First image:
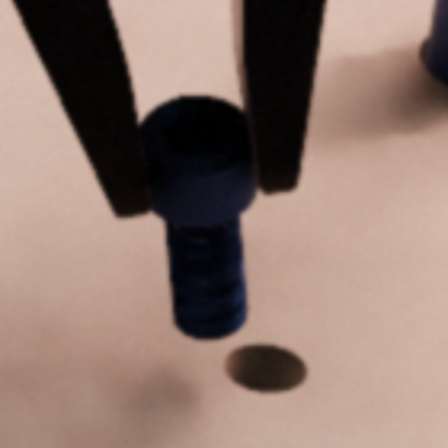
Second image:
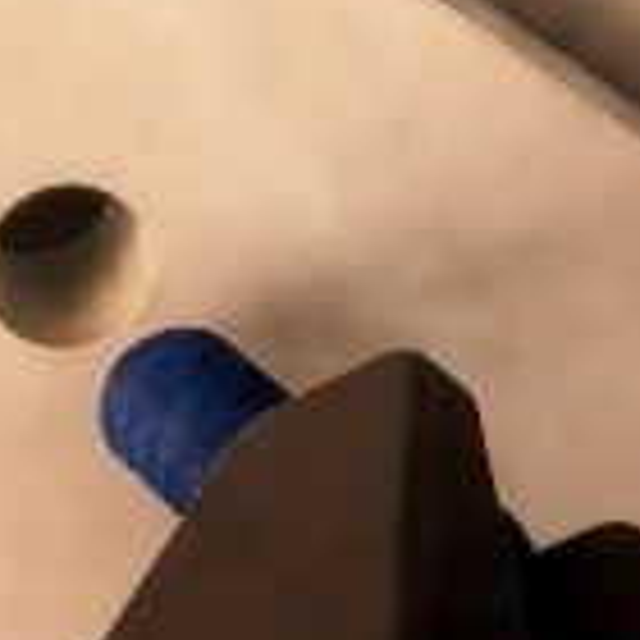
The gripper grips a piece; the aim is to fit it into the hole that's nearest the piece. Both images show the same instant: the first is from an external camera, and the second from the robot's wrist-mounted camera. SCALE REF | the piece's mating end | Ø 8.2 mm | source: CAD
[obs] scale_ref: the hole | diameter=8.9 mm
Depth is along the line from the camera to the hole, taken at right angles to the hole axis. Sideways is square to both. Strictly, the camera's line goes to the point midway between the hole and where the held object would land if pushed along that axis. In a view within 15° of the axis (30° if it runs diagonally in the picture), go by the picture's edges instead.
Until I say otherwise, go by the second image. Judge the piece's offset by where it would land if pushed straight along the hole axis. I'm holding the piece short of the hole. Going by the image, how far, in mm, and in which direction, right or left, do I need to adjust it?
2.2 mm, left
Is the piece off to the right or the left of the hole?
It's off to the right.
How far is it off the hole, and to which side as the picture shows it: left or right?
2.2 mm to the right
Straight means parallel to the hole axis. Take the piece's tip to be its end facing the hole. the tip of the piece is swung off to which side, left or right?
left
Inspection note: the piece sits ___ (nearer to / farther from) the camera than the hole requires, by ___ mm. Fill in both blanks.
Farther from, 6.2 mm
